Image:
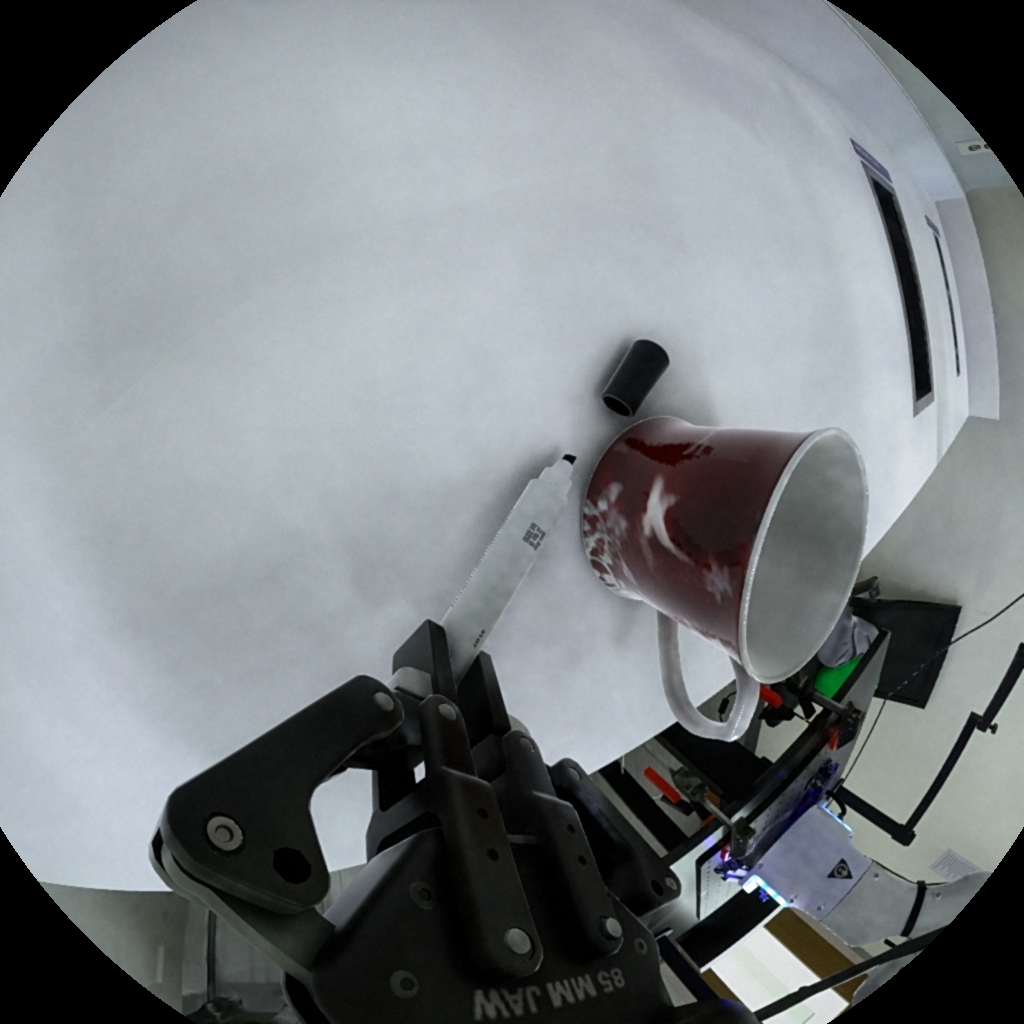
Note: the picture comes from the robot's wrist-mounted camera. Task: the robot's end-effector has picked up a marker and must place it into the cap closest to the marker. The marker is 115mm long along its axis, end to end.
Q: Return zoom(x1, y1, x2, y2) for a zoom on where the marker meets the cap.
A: zoom(520, 380, 700, 560)
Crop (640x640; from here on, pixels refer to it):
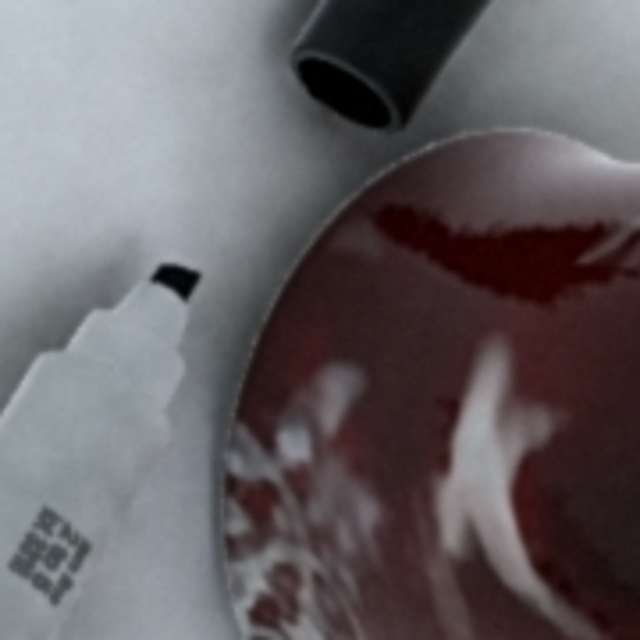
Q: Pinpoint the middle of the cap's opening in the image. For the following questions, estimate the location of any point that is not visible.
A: [345, 92]
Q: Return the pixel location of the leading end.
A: [187, 265]
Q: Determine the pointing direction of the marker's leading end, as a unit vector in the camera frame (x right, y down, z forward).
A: [0.51, -0.80, 0.31]
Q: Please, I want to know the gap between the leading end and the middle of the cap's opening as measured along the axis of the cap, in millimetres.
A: 30.1 mm
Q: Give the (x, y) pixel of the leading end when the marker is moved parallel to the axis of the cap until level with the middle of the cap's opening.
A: [327, 63]
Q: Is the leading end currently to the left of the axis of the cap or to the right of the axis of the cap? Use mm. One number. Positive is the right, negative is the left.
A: -3.7
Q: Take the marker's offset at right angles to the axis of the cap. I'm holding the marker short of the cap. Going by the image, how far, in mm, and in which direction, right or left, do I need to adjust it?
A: 3.7 mm, right
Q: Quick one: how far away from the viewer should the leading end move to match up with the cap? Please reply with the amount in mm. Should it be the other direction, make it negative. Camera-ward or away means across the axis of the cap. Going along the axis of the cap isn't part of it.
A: 4.3
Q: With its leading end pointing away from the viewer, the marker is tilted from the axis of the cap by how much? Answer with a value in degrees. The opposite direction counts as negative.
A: 15
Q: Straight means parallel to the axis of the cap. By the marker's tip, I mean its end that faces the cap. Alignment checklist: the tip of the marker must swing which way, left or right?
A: right
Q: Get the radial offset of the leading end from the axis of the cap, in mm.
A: 5.7 mm
